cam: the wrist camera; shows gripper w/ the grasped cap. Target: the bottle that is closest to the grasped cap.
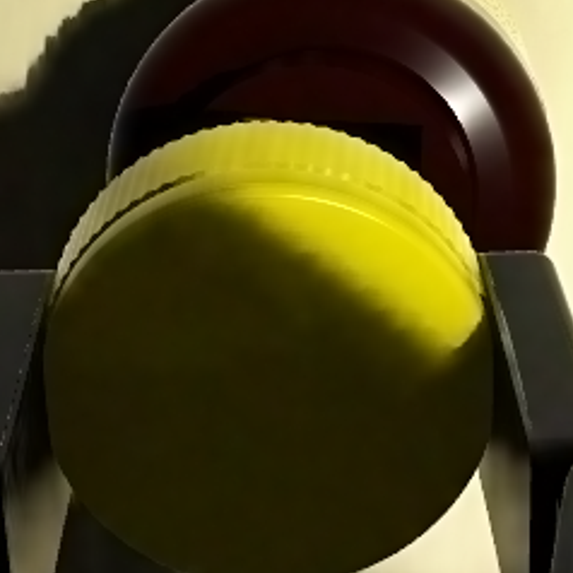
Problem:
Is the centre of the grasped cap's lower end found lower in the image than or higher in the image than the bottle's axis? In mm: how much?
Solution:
lower, 6 mm
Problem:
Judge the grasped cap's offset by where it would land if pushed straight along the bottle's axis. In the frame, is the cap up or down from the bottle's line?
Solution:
It's down from the line in the frame.
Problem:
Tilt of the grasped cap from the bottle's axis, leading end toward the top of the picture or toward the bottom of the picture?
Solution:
up
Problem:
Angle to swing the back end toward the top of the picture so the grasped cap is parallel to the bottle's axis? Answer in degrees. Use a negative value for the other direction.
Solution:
12
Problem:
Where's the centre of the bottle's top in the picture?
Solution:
[313, 222]
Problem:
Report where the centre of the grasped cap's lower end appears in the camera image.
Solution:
[269, 323]
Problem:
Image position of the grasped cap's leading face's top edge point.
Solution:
[268, 118]
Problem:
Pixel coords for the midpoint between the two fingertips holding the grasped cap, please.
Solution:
[271, 351]
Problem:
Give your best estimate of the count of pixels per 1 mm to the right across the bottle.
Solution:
9.9
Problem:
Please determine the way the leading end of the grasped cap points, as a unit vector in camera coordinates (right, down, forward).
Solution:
[-0.01, -0.38, 0.92]
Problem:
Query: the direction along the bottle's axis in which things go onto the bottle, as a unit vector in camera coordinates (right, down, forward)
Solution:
[0.10, -0.19, 0.98]
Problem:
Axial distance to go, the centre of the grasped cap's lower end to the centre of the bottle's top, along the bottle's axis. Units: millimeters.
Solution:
Unclear from nearly end-on: roughly 14 to 33 mm. A side view would help.
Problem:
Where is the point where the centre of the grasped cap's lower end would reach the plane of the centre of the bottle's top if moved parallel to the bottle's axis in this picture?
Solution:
[287, 279]
